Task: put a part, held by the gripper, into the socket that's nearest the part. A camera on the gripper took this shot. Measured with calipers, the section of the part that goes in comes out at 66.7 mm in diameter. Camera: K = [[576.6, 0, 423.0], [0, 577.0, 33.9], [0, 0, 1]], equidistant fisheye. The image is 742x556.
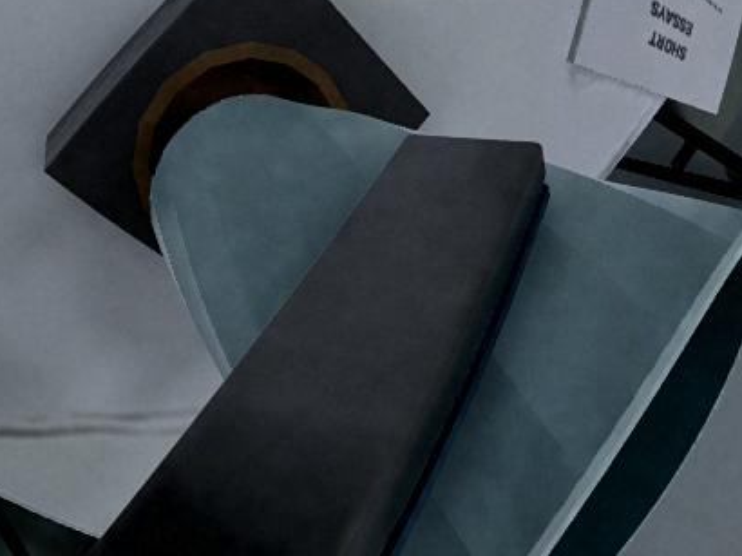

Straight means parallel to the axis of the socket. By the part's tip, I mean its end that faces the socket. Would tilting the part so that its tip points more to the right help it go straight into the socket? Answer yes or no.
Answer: yes

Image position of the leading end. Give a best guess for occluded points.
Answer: [245, 192]

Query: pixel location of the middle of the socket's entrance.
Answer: [248, 158]

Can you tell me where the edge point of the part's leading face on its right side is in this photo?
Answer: [328, 164]

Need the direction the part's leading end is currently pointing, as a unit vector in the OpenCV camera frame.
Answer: [-0.69, -0.16, 0.71]

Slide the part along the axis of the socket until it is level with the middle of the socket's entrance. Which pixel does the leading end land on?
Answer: [218, 154]

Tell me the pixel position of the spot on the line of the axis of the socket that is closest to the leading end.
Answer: [279, 194]
